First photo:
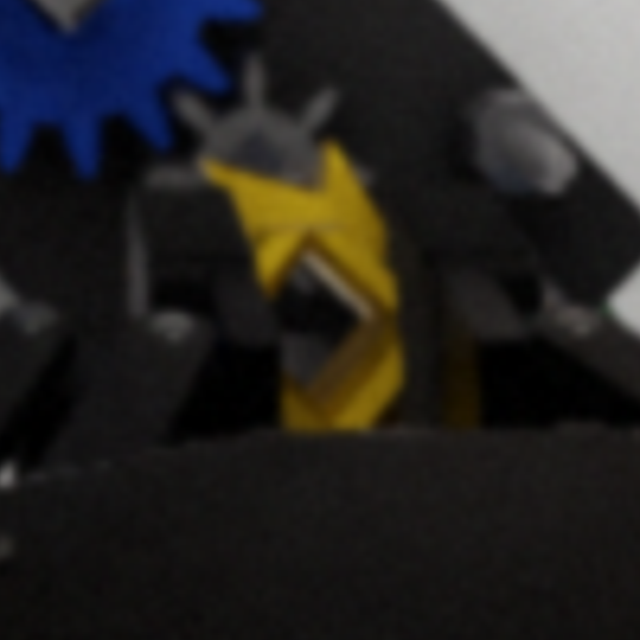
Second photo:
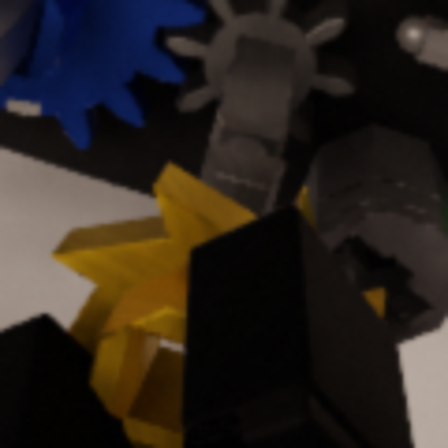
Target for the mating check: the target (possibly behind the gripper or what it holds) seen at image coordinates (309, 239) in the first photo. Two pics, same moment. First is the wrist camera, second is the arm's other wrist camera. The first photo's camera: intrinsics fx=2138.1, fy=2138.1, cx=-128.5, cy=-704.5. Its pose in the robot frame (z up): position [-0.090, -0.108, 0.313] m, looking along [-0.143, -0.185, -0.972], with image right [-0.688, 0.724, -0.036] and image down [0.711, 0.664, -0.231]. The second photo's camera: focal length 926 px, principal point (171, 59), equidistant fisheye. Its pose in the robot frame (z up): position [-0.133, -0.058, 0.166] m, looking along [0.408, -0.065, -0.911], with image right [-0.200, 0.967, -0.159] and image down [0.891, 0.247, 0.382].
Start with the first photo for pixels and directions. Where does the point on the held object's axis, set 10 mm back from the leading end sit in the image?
(311, 325)
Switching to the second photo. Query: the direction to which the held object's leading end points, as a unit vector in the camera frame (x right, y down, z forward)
[0.23, -0.25, 0.94]
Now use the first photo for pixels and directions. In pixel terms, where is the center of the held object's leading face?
(294, 318)
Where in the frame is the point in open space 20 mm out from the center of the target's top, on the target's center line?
(345, 284)
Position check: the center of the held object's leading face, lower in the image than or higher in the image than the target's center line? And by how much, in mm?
lower, 4.8 mm
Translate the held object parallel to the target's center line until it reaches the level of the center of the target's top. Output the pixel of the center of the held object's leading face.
(277, 292)
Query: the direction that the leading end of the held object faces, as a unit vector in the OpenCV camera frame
[0.03, 0.37, 0.93]
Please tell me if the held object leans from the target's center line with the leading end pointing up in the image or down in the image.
down
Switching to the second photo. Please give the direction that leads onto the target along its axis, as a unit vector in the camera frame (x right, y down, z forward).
[0.16, -0.38, 0.91]
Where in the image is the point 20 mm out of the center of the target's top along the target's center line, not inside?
(208, 331)
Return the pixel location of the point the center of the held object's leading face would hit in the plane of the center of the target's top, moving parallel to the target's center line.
(229, 252)
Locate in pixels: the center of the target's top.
(234, 204)
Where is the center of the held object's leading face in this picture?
(217, 315)
